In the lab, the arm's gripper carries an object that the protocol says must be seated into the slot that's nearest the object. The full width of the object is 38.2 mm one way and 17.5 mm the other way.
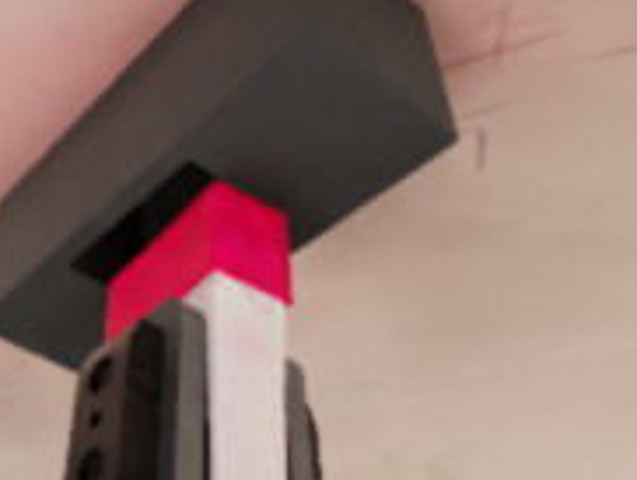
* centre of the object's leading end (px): (194, 250)
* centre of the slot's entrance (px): (161, 238)
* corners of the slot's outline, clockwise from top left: (66, 265), (189, 158), (266, 208), (139, 303)
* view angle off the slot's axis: 48°
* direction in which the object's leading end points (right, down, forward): [0.05, -0.79, 0.61]
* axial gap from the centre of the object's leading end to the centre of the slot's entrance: 3.1 mm
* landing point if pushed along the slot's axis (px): (194, 239)
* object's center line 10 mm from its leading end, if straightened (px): (193, 289)

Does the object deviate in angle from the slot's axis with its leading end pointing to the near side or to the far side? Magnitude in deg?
1° to the near side

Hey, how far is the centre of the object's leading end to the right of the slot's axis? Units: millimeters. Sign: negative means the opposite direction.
6.7

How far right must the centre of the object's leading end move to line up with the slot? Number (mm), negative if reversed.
-6.7

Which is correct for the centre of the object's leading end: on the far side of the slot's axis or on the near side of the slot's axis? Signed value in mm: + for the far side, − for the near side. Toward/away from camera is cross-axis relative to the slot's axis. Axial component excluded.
-0.1

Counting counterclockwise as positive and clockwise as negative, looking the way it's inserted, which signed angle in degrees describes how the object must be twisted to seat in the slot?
-6°

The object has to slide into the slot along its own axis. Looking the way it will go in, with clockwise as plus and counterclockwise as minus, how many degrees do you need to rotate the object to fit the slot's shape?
+6°
